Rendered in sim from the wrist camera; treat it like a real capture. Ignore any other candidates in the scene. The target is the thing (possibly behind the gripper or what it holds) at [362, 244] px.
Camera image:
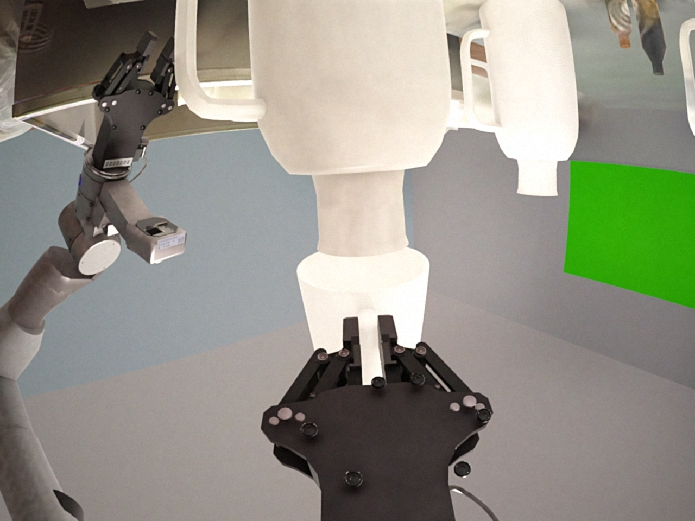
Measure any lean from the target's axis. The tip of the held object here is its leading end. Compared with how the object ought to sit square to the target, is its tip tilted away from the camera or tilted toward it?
Toward it
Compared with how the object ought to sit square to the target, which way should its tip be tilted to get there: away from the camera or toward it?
Away from the camera
